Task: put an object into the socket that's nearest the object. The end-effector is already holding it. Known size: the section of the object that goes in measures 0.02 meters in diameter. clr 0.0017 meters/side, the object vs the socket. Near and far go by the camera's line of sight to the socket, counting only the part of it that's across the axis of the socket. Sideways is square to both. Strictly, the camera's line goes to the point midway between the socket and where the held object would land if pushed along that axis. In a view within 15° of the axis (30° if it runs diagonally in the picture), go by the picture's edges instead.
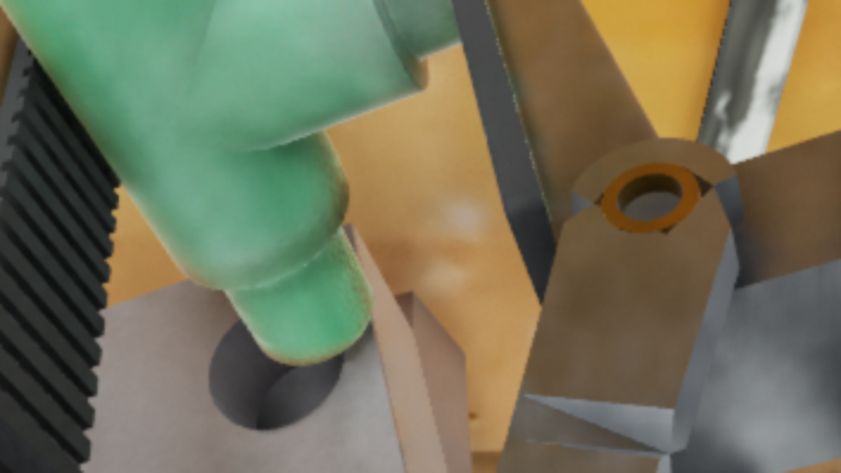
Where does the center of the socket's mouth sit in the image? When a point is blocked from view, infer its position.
(275, 363)
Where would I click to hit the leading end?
(314, 314)
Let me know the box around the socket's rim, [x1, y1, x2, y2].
[208, 301, 344, 430]
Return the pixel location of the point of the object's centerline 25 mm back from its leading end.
(255, 212)
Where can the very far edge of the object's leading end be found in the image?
(286, 279)
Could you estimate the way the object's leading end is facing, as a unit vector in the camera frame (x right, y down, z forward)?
[0.34, 0.60, 0.72]
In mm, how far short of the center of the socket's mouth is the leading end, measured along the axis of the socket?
5 mm
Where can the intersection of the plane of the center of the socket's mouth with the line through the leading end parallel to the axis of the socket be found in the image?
(325, 331)
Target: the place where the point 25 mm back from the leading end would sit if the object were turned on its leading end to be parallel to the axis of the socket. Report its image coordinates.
(254, 227)
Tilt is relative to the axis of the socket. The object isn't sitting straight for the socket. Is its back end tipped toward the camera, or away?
Away
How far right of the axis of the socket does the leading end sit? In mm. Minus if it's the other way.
+10
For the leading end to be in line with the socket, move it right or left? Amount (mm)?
10 mm left
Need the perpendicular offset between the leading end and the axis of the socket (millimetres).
10
